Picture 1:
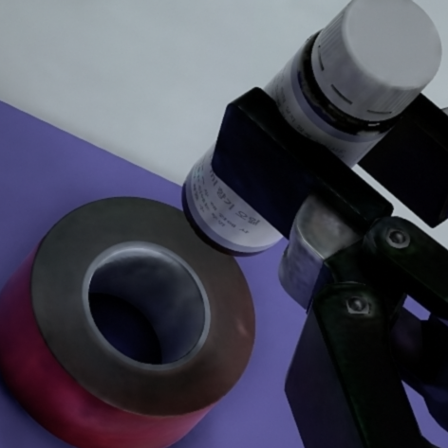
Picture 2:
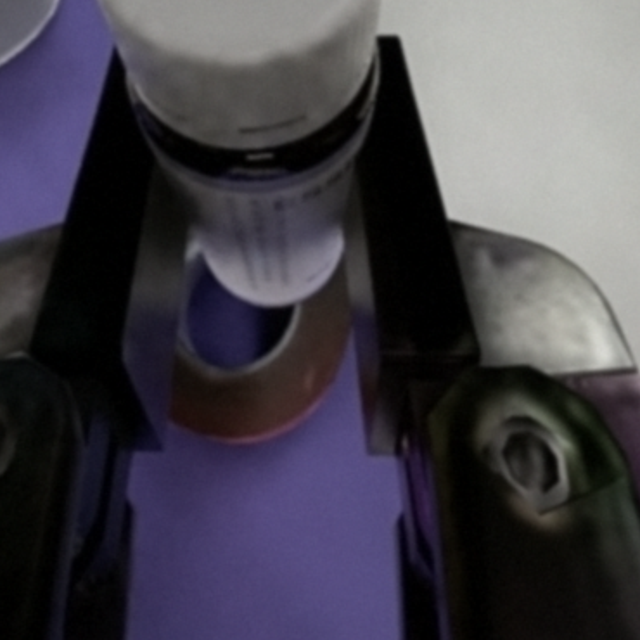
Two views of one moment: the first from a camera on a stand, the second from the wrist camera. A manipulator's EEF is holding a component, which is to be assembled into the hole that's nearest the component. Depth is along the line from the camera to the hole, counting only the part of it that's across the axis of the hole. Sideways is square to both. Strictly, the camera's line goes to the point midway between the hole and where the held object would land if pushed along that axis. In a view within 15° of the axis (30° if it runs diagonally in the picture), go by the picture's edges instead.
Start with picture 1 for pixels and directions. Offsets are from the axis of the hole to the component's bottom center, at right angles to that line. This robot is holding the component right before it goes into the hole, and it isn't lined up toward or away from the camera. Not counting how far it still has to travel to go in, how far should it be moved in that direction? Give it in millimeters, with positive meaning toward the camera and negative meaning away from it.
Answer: +10.1 mm
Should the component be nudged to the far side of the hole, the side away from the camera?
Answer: No
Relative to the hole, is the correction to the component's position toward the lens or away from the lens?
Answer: Toward the lens
